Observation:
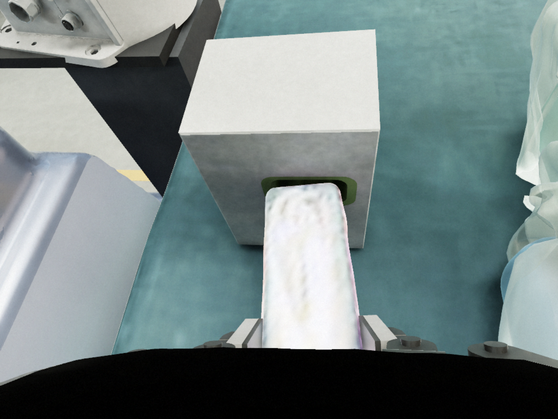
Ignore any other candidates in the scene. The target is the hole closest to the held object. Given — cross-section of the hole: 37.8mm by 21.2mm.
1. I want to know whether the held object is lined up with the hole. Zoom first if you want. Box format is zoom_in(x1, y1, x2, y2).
zoom_in(130, 120, 420, 410)
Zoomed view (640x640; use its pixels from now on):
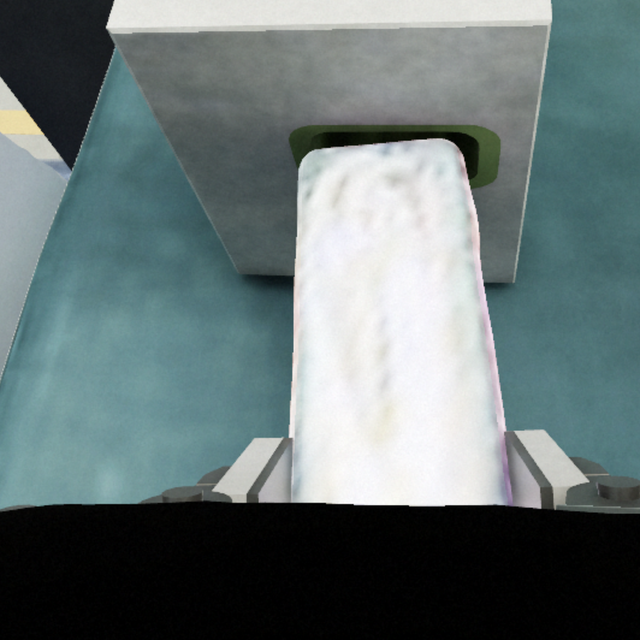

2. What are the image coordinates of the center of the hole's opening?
(394, 158)

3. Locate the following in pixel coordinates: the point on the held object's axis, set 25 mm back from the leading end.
(387, 260)

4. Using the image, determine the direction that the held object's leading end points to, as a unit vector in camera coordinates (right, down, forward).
[-0.01, -0.82, 0.57]

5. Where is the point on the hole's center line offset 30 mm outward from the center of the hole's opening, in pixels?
(386, 278)

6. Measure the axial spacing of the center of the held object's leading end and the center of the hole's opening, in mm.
5

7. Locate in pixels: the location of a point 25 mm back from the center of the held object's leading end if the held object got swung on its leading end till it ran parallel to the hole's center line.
(374, 264)

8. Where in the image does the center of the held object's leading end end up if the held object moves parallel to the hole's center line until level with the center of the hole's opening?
(383, 144)

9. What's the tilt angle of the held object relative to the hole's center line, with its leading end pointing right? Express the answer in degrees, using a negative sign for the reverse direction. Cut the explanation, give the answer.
-6

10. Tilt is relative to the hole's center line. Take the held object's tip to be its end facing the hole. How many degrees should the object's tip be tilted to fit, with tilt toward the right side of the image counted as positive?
6°

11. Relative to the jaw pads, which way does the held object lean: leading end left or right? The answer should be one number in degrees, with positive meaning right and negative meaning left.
-1

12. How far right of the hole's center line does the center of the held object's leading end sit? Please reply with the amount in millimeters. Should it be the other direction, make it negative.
-3

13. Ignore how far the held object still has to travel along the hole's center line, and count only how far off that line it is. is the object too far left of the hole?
yes

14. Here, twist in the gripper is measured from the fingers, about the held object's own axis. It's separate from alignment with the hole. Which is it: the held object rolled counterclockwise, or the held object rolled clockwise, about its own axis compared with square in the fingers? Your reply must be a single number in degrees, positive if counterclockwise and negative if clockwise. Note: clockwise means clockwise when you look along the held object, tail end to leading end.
+1

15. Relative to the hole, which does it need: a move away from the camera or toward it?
away

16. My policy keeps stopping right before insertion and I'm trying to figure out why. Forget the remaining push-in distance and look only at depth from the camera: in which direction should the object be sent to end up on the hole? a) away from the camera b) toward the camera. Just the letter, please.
a

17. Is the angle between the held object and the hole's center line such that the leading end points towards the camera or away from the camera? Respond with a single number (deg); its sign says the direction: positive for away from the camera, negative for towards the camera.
+5

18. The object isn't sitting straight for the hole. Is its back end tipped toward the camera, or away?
Toward
